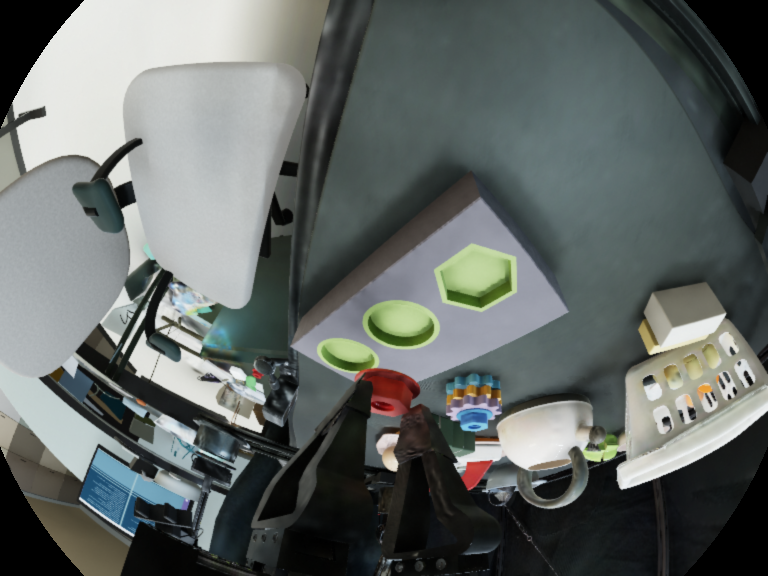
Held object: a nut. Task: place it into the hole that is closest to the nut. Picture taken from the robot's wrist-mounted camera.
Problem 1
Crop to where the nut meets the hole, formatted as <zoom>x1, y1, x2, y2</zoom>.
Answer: <zoom>320, 260, 500, 440</zoom>
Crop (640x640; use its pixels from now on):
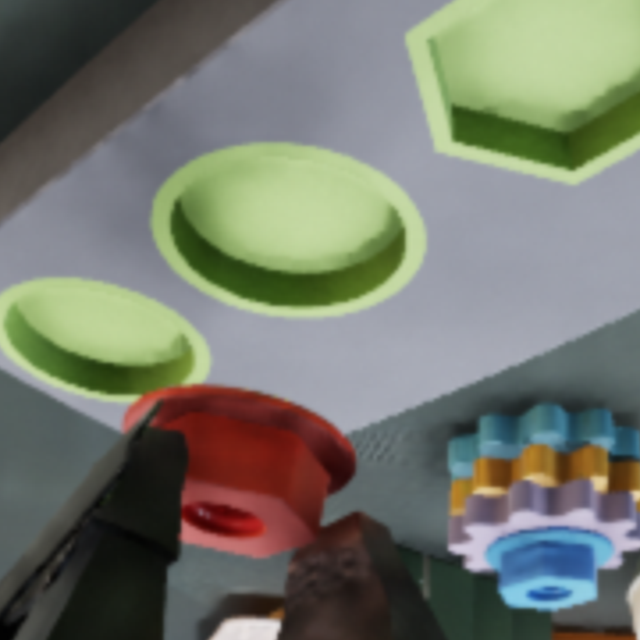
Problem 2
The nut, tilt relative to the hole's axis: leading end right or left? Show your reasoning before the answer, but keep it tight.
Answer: Leading end at [239, 442]
10 mm back along its center line: [226, 502]
If it were straight, that would be at [230, 503]
The difference has a component of 4.2 px left
At about 7.09 px/mm, that's 4.2 / 7.09 = 0.6 mm
Its tail end leans asin(0.6 / 10) = 3° that way, so its leading end points right
Final answer: Right
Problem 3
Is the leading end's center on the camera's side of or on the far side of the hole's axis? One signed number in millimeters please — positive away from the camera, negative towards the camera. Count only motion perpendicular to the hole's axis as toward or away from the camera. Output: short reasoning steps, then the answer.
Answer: Leading end at [239, 442], hole at [287, 239]
Gap along the axis ≈ 34.1 mm
Pushed straight in, it lands at [267, 260]
Its miss has a component of 23.4 px away from the camera
Scale that way ≈ 3.73 px/mm
Offset = 23.4 / 3.73 = 6.3 mm
Final answer: 6.3
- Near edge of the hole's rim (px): [299, 159]
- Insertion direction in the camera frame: [0.14, -0.69, 0.71]
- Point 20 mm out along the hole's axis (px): [273, 343]
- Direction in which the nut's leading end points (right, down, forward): [0.20, -0.68, 0.70]
